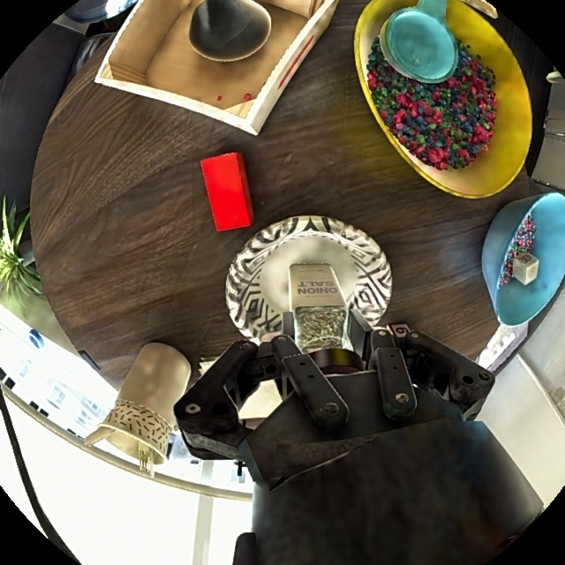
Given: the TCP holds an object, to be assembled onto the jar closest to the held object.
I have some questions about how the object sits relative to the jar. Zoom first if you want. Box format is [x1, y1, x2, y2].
[260, 300, 370, 410]
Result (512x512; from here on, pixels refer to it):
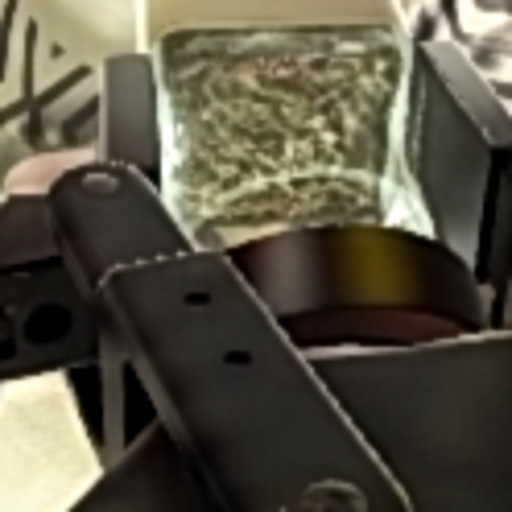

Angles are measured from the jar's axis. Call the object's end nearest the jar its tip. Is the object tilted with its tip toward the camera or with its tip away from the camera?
It's tilted 4° with its tip toward the camera.

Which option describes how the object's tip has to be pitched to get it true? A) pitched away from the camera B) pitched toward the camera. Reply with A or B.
A

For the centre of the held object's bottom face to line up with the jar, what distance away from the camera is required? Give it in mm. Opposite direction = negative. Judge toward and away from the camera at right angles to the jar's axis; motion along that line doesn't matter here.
3.1

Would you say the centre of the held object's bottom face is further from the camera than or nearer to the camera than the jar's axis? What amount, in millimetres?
3.1 mm nearer

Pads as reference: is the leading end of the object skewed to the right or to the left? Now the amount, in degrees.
Unclear from this view: somewhere between 4 degrees left and 44 degrees right. A closer look or another angle would help.
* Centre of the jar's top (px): (301, 266)
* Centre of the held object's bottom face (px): (314, 330)
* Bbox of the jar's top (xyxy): [165, 168, 435, 349]
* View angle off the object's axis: 56 degrees
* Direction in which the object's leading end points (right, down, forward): [0.01, -0.56, 0.83]
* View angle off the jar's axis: 48 degrees
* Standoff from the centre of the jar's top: 14.3 mm
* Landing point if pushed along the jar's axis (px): (299, 252)
